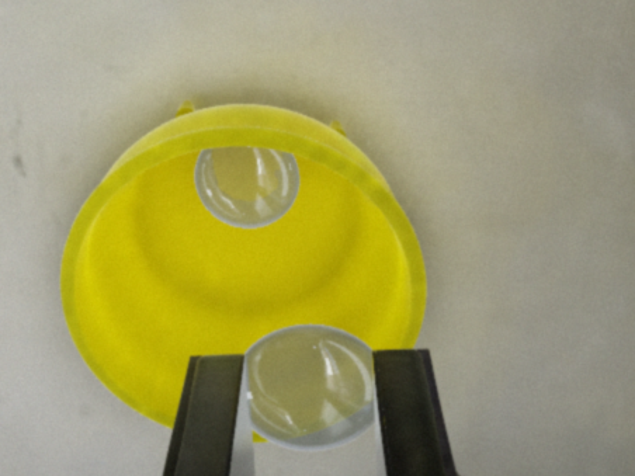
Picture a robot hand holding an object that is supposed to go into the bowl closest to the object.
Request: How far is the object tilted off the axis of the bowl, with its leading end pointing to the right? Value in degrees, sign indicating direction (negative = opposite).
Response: -0.2

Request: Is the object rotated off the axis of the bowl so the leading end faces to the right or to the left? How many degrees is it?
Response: Left, 0.2 degrees

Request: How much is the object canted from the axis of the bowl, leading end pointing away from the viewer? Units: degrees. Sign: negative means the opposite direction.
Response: -6.5

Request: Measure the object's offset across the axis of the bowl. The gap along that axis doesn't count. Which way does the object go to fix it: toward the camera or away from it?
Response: Away from the camera, 7.4 mm.

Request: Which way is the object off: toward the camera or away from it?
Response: Toward the camera, 7.4 mm.

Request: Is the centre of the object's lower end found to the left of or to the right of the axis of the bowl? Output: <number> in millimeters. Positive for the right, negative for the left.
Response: 10.4

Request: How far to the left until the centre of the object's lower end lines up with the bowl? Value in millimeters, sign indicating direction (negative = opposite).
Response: 10.4
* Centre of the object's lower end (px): (309, 370)
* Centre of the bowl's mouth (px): (240, 301)
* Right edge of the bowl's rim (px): (412, 307)
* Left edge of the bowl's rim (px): (72, 294)
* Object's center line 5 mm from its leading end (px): (309, 397)
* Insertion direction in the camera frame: [0.09, -0.46, 0.88]
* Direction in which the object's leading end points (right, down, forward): [0.08, -0.56, 0.83]
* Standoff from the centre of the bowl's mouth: 27.9 mm
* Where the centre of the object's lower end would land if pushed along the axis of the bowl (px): (306, 263)
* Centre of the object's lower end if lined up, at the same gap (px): (231, 411)
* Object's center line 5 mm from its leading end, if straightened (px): (309, 394)
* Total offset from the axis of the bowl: 12.7 mm
